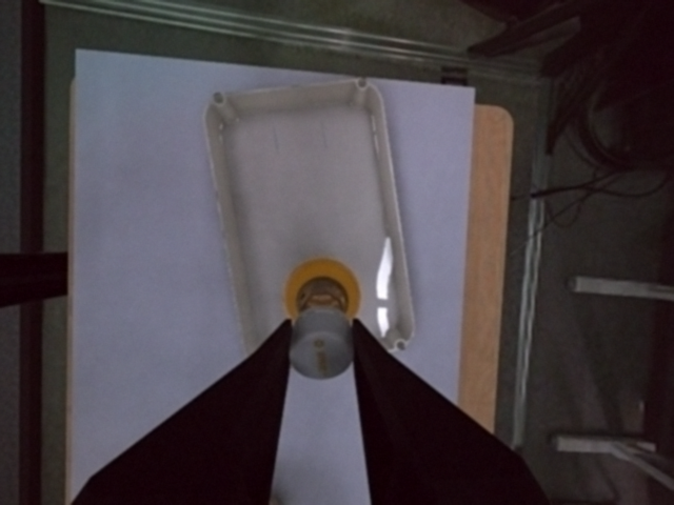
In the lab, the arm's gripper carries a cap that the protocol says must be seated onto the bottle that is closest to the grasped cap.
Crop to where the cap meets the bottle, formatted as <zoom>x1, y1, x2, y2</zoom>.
<zoom>270, 280, 380, 390</zoom>
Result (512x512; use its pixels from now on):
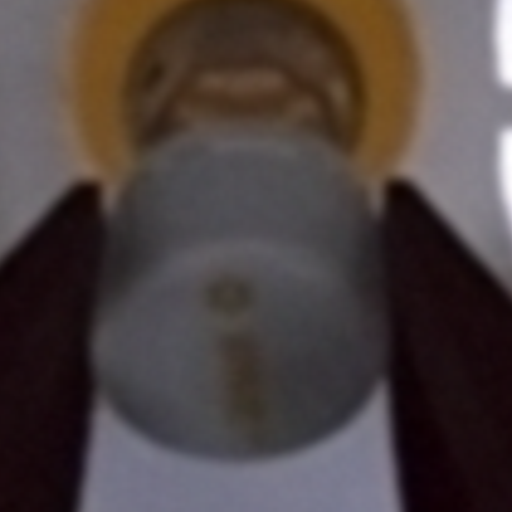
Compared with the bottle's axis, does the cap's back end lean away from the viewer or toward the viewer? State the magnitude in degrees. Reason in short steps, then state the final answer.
Leading end at (243, 226)
10 mm back along its center line: (242, 294)
If it were straight, that would be at (243, 262)
The difference has a component of 35.0 px away from the viewer
At about 9.26 px/mm, that's 35.0 / 9.26 = 3.8 mm
Its back end leans asin(3.8 / 10) = 22° that way, so its leading end points toward the viewer
=> away, 22 deg
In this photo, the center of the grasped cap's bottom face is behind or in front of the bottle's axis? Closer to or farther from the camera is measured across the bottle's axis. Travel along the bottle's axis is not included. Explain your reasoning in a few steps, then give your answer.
Leading end at (243, 226), bottle at (244, 154)
Gap along the axis ≈ 8.8 mm
Pushed straight on, it lands at (244, 199)
Its miss has a component of 45.2 px away from the viewer
Scale that way ≈ 7.94 px/mm
Offset = 45.2 / 7.94 = 5.7 mm
=> behind
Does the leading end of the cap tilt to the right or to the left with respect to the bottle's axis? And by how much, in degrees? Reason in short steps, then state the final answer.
Leading end at (243, 226)
10 mm back along its center line: (242, 294)
If it were straight, that would be at (243, 262)
The difference has a component of 1.2 px to the left
At about 9.4 px/mm, that's 1.2 / 9.4 = 0.1 mm
Its back end leans asin(0.1 / 10) = 1° that way, so its leading end points to the right
=> right, 1 deg
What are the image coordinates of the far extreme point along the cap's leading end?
(244, 324)
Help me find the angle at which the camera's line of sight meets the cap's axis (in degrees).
43 deg
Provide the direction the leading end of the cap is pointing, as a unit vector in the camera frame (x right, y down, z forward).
[-0.05, -0.41, 0.91]
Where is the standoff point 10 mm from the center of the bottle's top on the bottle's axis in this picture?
(244, 181)
